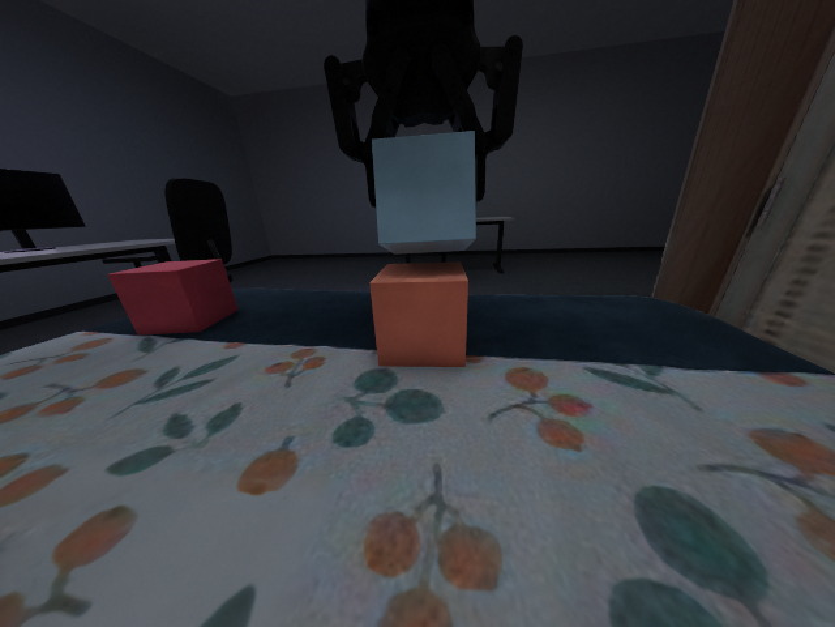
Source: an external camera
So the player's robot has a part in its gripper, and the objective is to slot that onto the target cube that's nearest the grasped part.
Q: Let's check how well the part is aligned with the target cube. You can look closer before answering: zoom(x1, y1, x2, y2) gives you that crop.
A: zoom(300, 100, 530, 330)
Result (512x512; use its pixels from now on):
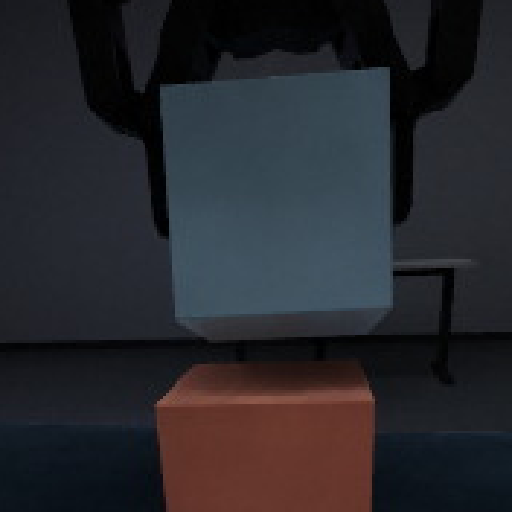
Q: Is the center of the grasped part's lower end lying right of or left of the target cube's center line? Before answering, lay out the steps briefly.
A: Leading end at (285, 328), target cube at (270, 378)
Gap along the axis ≈ 16.2 mm
Pushed straight on, it lands at (286, 371)
Its miss has a component of 16.6 px right
Scale that way ≈ 2.63 px/mm
Offset = 16.6 / 2.63 = 6.3 mm
So: right
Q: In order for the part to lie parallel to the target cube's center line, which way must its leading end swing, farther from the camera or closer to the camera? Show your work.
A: If it were straight, the part would be seen about 83° from end-on
It's seen about 97° from end-on
Its top leans 97 - 83 = 14° farther from the camera, so its leading end points closer to the camera
So: farther
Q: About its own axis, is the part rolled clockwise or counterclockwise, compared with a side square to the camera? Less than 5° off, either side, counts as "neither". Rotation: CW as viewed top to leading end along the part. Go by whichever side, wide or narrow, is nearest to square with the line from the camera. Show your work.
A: Across its leading end, its midline runs from (194, 333) to (377, 323)
Square to the camera, that would run from (194, 332) to (377, 324)
So it's rolled about 1° clockwise
So: neither
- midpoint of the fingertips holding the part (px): (282, 247)
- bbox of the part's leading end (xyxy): [174, 308, 393, 342]
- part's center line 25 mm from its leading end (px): (282, 259)
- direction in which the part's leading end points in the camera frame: [0.04, 0.99, 0.13]
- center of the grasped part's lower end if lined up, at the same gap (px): (268, 333)
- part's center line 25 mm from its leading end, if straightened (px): (283, 257)
